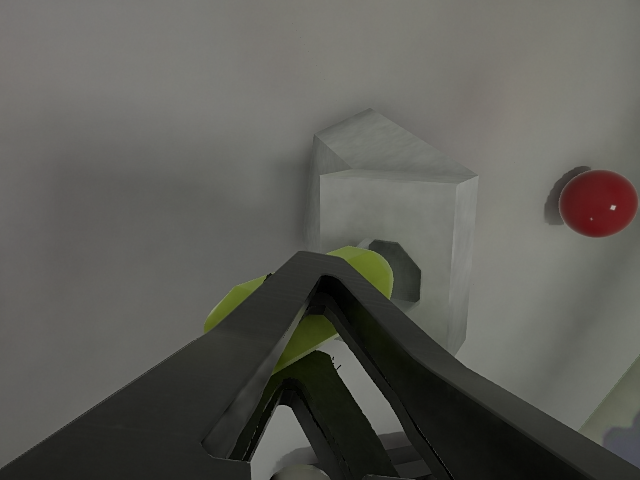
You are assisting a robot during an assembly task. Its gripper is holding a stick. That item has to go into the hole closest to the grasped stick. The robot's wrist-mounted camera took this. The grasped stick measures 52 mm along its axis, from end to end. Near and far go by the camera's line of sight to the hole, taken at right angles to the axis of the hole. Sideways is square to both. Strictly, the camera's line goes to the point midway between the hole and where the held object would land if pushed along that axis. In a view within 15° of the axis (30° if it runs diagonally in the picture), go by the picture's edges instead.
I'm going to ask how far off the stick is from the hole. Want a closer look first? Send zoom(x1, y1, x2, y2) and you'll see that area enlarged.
zoom(280, 190, 480, 390)
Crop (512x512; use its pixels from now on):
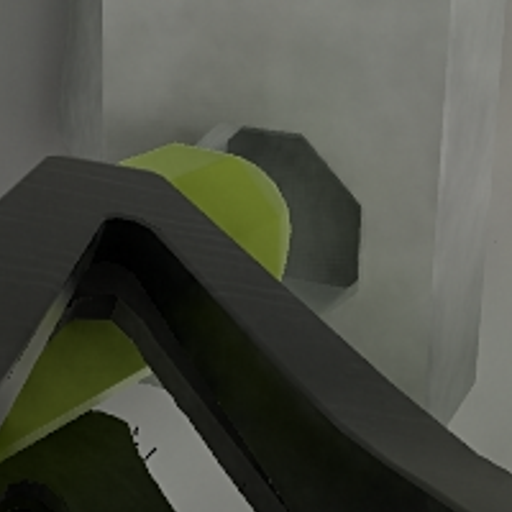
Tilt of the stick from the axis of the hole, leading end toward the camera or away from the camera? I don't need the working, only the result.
Toward
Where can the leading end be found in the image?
(240, 217)
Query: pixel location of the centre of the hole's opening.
(257, 231)
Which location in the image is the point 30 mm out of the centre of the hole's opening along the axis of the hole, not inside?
(116, 330)
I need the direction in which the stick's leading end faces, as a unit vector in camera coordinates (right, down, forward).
[0.65, -0.21, 0.73]
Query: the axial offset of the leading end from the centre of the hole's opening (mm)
1.2 mm
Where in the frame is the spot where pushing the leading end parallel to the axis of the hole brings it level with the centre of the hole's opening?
(244, 214)
